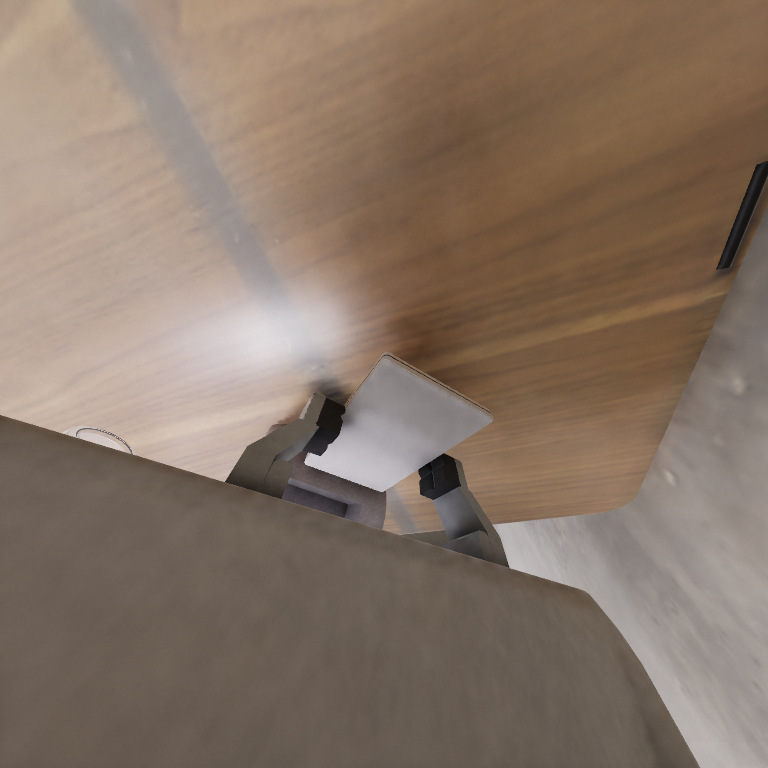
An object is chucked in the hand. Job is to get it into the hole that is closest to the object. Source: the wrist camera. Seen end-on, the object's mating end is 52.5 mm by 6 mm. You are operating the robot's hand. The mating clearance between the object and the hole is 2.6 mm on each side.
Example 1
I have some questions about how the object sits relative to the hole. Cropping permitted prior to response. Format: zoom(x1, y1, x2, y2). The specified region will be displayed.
zoom(200, 290, 540, 630)
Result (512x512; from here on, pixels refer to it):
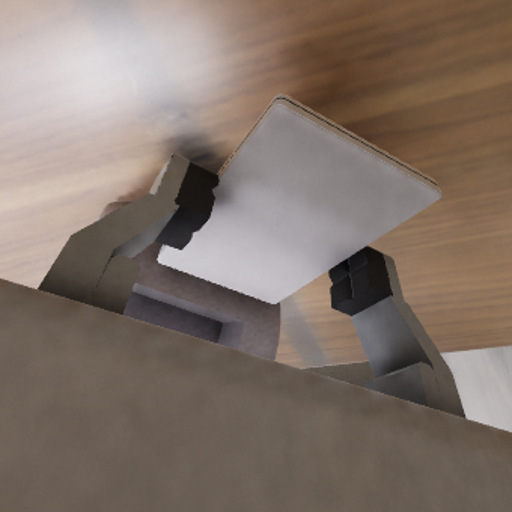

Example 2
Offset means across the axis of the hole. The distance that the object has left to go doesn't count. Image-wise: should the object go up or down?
Down

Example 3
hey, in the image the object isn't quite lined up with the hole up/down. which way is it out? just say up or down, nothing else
up

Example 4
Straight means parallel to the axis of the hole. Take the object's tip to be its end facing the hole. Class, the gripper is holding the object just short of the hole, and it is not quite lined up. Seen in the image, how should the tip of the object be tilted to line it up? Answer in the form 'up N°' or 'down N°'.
up 17°

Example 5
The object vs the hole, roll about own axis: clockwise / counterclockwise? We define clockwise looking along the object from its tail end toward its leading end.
counterclockwise

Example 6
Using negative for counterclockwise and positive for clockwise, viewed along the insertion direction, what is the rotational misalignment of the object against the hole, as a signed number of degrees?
-2°

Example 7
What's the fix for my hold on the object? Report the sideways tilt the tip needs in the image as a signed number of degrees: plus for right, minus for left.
10°

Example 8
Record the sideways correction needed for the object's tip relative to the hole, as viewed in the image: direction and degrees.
Right, 10°
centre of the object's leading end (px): [218, 278]
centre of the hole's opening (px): [172, 313]
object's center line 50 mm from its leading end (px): [295, 212]
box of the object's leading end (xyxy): [155, 248, 272, 306]
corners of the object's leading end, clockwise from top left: [160, 248], [272, 292], [271, 306], [155, 262]
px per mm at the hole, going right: 2.7
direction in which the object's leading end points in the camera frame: [-0.57, 0.63, 0.53]
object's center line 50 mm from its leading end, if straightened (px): [273, 255]
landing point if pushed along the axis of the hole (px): [211, 281]
